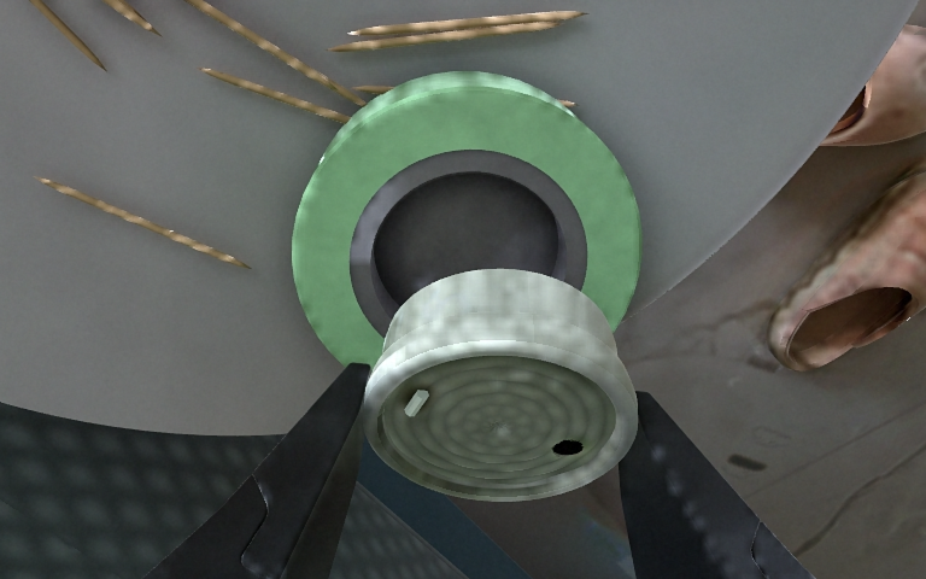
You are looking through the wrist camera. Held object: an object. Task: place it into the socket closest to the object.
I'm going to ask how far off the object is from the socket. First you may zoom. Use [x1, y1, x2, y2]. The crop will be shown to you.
[200, 89, 690, 579]
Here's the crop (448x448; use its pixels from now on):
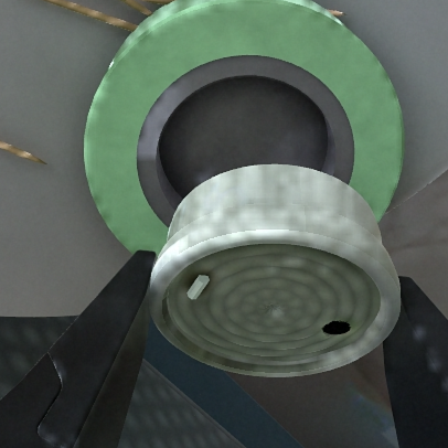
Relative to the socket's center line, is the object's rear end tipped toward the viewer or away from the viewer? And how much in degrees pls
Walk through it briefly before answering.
If it were straight, the object would be seen about 32° from end-on
It's seen about 49° from end-on
Its rear end leans 49 - 32 = 17° away from the viewer, so its leading end points toward the viewer
Final answer: 17° away
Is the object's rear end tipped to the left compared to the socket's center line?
Yes
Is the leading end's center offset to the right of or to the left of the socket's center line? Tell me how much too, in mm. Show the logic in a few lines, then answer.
Leading end at (273, 241), socket at (246, 163)
Gap along the axis ≈ 41.8 mm
Pushed straight in, it lands at (257, 164)
Its miss has a component of 10.7 px to the right
Scale that way ≈ 3.47 px/mm
Offset = 10.7 / 3.47 = 3.1 mm
Final answer: 3.1 mm right
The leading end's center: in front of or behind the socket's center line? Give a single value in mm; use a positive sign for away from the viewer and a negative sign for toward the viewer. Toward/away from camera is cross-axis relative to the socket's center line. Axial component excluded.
+1.1
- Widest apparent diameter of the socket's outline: 180 px
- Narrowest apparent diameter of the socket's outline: 164 px
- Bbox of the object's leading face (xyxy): [170, 163, 378, 301]
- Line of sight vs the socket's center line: 25°
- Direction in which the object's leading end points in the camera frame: [0.04, -0.69, 0.72]
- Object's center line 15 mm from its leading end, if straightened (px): (281, 279)
